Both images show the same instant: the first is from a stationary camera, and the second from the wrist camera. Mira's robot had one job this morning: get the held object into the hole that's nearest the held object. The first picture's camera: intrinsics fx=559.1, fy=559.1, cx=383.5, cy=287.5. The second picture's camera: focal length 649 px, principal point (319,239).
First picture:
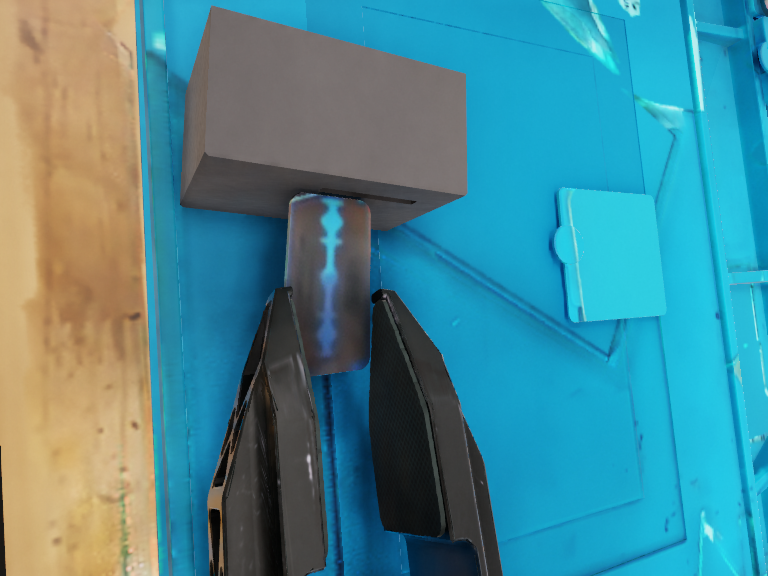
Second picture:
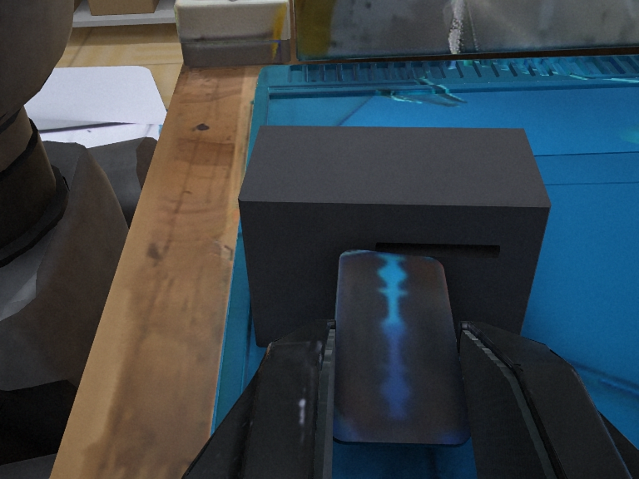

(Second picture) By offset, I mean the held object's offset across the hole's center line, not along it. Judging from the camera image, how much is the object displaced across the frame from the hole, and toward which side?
9 mm toward the left
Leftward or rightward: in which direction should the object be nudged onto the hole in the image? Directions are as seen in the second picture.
Rightward
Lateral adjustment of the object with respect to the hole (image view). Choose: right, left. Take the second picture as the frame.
Right
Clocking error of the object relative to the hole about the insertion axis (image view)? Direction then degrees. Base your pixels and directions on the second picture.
CW 8 deg
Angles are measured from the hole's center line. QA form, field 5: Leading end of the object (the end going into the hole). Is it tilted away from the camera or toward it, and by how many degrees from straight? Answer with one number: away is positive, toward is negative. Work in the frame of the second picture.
-7°
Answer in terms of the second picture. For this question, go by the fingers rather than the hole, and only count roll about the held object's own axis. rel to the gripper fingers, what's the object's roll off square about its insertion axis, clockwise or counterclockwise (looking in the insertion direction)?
clockwise
